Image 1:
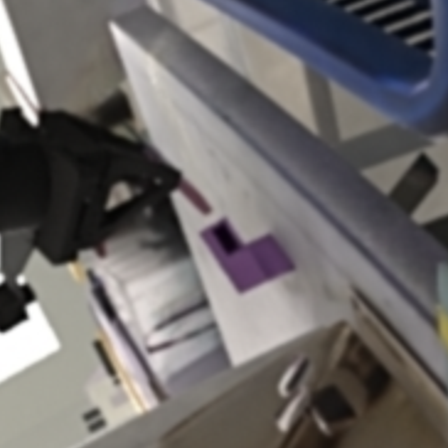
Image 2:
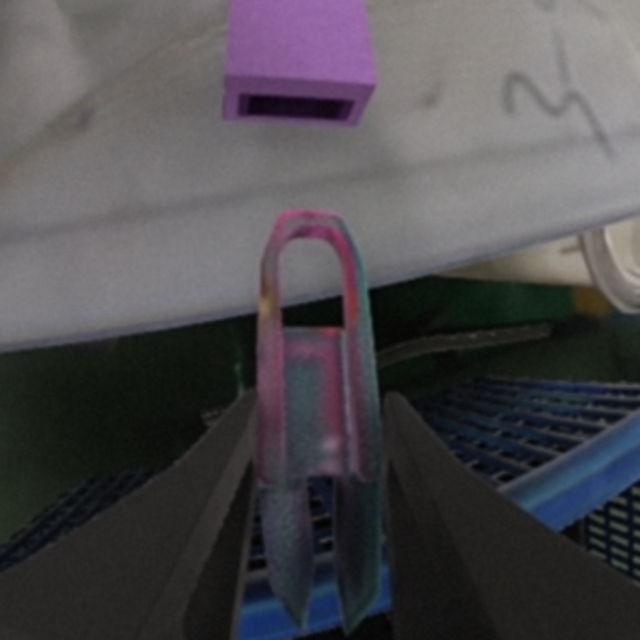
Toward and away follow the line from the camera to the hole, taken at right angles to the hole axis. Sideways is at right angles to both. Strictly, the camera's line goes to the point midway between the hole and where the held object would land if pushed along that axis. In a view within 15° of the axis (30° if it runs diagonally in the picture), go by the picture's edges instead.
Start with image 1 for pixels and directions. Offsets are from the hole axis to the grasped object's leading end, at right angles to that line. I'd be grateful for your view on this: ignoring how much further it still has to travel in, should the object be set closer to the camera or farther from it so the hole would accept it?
closer
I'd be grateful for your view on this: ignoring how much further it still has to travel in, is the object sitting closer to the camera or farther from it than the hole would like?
farther
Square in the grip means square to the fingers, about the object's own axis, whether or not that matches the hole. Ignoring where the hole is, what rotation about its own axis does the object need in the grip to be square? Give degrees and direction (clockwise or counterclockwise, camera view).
9.1° counterclockwise
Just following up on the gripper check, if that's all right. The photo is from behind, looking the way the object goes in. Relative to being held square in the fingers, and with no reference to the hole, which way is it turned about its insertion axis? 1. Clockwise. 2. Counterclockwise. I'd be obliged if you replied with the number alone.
1
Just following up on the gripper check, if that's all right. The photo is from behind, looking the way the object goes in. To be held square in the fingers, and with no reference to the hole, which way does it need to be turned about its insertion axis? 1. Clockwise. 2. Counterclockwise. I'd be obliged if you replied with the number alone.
2
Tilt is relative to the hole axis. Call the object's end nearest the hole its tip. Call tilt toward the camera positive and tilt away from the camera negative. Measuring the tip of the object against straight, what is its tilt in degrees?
-2.4°
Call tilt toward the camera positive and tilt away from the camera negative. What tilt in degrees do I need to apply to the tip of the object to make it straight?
+2.4°
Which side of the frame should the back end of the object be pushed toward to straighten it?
Right
